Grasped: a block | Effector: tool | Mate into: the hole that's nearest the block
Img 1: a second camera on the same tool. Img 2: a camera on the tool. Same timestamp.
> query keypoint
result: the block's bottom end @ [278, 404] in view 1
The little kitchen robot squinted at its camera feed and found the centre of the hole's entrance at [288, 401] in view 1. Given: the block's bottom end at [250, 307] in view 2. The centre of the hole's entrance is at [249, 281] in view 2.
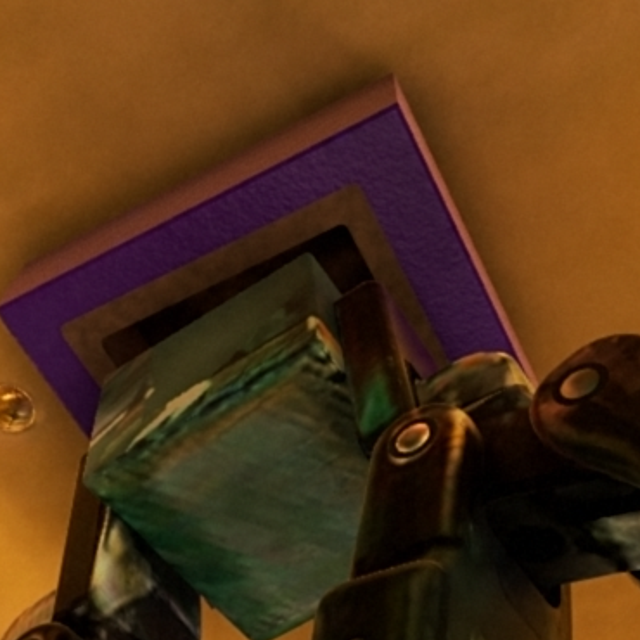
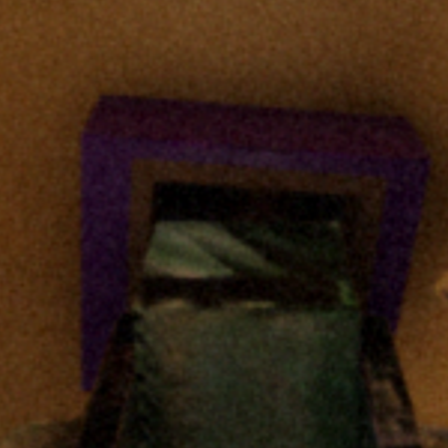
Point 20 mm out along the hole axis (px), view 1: [282, 464]
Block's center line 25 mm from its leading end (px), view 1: [284, 502]
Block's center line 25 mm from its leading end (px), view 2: [249, 393]
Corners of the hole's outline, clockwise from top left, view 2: [152, 180], [366, 196], [335, 372], [144, 358]
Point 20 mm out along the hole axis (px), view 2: [251, 352]
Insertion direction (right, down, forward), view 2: [0.02, -0.35, 0.94]
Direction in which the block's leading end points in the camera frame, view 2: [0.05, -0.23, 0.97]
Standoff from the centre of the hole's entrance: 5.1 mm
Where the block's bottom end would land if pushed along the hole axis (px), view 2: [249, 291]
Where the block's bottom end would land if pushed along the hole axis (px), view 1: [280, 389]

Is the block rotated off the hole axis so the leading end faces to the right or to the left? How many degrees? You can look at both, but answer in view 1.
Left, 5 deg

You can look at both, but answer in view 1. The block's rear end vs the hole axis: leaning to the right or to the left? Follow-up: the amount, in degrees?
Right, 5 deg

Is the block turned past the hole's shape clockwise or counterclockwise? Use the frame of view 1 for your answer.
counterclockwise

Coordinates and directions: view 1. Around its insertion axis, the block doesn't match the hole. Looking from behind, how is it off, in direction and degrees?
Counter-clockwise by 6°

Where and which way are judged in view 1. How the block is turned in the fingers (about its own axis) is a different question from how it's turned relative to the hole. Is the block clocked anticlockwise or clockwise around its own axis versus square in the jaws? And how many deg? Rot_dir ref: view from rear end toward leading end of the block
Anticlockwise, 1 deg

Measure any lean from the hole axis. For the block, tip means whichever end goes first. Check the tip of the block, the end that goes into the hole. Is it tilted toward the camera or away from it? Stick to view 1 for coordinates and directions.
Toward the camera

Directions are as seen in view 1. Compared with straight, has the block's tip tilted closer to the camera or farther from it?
Closer to the camera.

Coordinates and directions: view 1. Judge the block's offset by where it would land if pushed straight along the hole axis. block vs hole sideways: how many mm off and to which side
1.6 mm, left

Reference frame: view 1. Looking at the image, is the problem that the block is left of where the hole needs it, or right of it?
It's left of it.

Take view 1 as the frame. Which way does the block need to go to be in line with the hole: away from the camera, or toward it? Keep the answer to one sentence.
It needs to go away from the camera.
